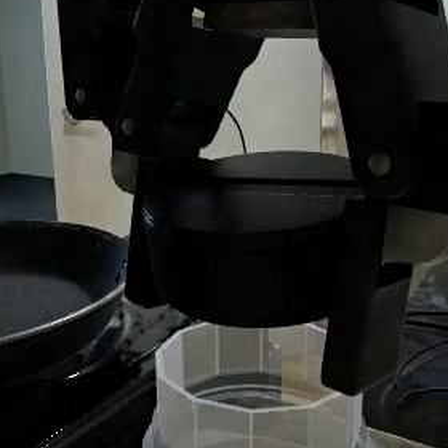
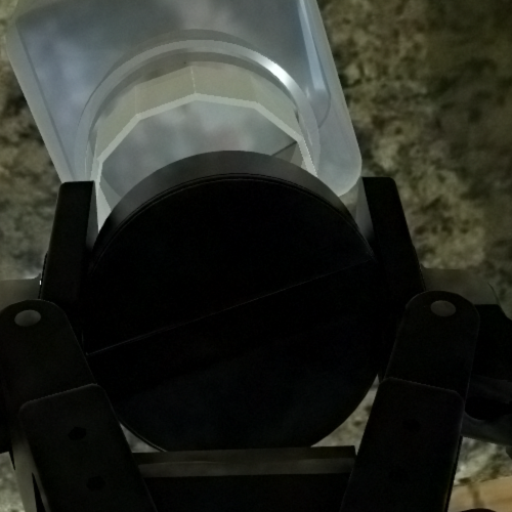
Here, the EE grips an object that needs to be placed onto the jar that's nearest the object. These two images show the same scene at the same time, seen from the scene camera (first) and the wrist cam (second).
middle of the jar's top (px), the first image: [257, 356]
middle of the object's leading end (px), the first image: [267, 267]
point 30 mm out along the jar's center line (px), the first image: [257, 229]
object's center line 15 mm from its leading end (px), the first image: [262, 207]
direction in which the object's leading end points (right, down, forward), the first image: [0.12, 0.92, 0.36]
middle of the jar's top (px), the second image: [205, 202]
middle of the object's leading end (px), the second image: [229, 285]
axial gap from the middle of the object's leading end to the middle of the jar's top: 18.6 mm
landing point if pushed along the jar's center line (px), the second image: [221, 237]
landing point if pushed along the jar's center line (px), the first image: [267, 340]

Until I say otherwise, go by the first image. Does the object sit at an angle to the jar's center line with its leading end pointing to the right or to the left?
right

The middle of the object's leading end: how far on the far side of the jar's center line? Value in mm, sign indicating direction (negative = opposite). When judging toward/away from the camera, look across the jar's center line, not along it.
8.4

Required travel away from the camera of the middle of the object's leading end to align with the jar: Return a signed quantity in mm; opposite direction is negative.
-8.4

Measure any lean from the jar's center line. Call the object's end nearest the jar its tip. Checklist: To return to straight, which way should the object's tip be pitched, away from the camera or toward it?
The tip should be pitched 8.9° toward the camera.

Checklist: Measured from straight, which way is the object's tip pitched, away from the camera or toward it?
The tip is pitched 8.9° away from the camera.
